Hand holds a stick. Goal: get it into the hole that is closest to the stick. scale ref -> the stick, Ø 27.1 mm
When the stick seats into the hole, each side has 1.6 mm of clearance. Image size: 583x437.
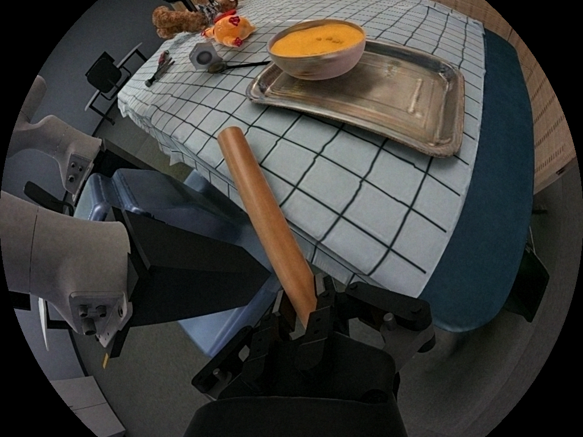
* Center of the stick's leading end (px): (229, 135)
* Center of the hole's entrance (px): (204, 57)
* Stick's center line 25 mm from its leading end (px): (237, 153)
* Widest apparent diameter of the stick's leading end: 27 px
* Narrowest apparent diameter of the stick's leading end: 16 px
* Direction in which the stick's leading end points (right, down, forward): [-0.44, -0.88, 0.15]
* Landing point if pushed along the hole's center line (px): (206, 61)
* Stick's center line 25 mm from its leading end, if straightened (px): (234, 151)
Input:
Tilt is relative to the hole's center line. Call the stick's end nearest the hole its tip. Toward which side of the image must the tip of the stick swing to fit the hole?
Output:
Right
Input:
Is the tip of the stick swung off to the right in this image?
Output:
No.
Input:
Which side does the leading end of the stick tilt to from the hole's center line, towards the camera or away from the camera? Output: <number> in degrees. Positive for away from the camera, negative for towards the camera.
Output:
-11.5
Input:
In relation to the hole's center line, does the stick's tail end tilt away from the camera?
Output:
Yes
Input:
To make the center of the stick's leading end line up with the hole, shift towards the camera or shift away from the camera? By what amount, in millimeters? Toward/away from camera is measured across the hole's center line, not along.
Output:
10 mm towards
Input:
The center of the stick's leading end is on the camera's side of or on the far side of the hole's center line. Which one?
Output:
Far side
